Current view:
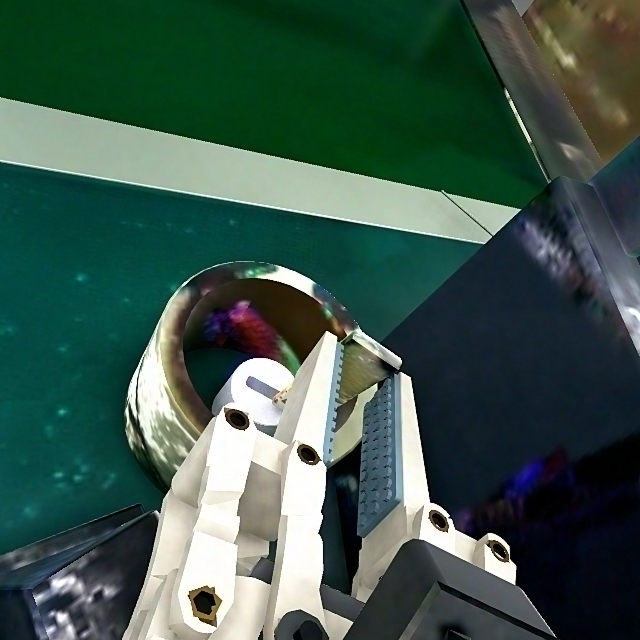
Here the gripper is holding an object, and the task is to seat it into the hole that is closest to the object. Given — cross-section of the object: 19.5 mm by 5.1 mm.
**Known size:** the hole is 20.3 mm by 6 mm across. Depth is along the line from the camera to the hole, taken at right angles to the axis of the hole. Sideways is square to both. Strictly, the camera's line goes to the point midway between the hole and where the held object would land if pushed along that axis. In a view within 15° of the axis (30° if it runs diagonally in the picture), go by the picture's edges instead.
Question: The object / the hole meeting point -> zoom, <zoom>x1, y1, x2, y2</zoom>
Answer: <zoom>230, 310, 410, 490</zoom>
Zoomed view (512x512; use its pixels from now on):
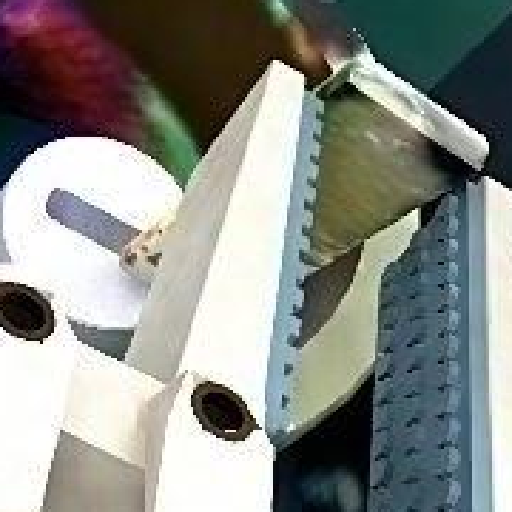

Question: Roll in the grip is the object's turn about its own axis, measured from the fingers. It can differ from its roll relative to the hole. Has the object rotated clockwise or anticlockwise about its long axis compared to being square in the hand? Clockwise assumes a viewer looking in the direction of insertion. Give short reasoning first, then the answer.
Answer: Across its bottom, its midline runs from [120, 254] to [224, 322]
Square in the fingers, that would run from [117, 260] to [227, 316]
So it's rolled about 7° clockwise
Answer: Clockwise

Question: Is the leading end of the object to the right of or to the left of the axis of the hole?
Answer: Right

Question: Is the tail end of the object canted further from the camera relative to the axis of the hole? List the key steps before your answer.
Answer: If it were straight, the object would be seen about 34° from end-on
It's seen about 25° from end-on
Its tail end leans 34 - 25 = 9° nearer to the camera, so its bottom points further from the camera
Answer: No

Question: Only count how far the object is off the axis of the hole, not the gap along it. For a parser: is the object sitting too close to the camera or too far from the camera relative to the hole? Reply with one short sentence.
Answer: It is too close to the camera.

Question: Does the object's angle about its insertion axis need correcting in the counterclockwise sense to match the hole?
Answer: Yes.

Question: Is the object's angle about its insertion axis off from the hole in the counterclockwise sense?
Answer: No.

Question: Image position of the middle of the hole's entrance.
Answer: [104, 229]

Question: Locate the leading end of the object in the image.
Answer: [172, 288]

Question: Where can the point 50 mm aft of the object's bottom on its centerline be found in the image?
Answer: [308, 191]

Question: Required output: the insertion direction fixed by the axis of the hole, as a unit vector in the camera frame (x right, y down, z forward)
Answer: [-0.44, 0.51, 0.74]

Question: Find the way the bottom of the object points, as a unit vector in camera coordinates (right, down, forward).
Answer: [-0.39, 0.38, 0.84]

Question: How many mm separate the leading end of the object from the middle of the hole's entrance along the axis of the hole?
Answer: 2.9 mm

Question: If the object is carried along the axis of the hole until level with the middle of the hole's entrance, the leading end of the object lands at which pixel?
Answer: [164, 296]

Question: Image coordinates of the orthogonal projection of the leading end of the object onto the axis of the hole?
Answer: [111, 221]
